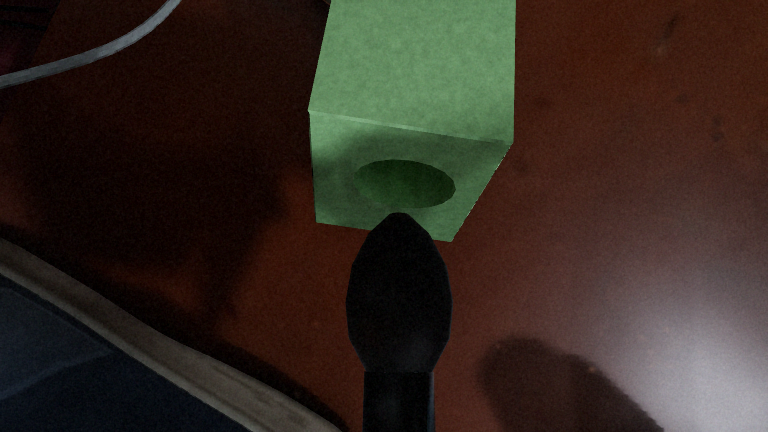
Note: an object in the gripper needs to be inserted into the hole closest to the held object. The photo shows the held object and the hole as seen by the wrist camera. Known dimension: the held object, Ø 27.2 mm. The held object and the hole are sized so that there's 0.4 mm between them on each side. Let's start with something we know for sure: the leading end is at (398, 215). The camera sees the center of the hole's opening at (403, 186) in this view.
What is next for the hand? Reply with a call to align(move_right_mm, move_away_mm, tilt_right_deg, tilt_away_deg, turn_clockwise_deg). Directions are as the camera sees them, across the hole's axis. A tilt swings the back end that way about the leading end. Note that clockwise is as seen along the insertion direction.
align(0.4, 0.1, -6, -8, 0)
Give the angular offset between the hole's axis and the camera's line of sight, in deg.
62
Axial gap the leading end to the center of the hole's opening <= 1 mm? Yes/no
No
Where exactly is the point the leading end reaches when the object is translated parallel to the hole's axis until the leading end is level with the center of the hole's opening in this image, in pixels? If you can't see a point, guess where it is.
(402, 185)
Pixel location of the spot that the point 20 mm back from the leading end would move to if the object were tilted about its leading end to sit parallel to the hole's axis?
(390, 288)
